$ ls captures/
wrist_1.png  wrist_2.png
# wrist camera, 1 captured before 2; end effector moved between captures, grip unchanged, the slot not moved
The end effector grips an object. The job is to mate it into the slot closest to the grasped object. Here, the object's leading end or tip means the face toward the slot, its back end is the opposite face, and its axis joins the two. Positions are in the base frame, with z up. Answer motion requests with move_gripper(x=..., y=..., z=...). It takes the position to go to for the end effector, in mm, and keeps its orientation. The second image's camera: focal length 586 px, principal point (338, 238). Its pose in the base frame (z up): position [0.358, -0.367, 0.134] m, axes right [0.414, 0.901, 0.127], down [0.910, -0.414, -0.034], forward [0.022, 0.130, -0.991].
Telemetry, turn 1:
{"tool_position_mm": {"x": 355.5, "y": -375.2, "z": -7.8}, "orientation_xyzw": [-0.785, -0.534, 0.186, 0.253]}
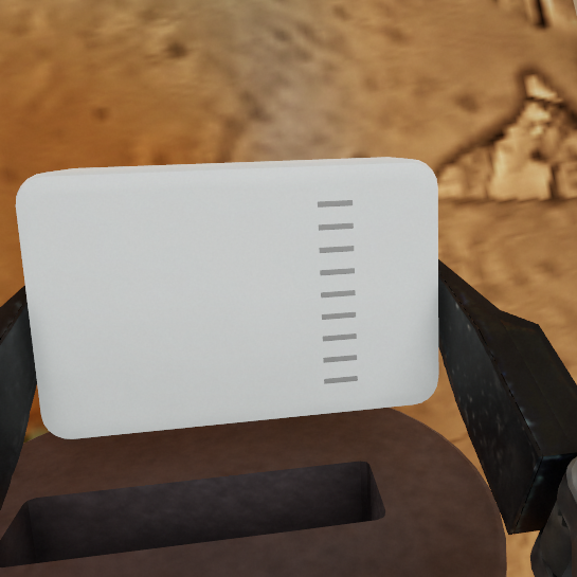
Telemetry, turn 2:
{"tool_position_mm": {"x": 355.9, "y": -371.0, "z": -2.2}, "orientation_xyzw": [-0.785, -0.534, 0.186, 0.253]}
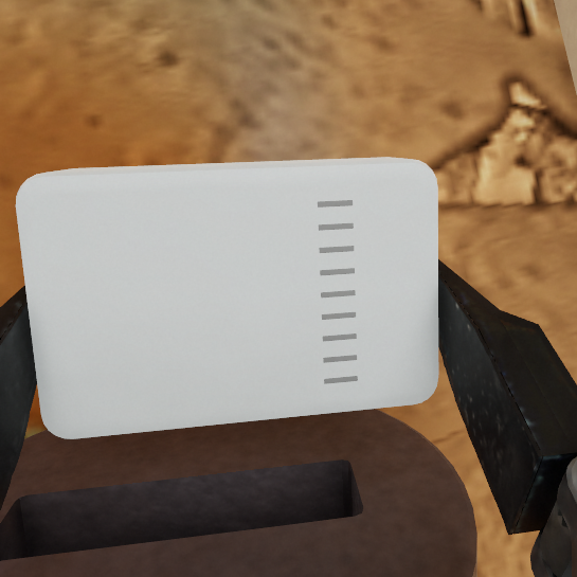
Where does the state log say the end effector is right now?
{"x": 355.9, "y": -371.0, "z": -2.2}
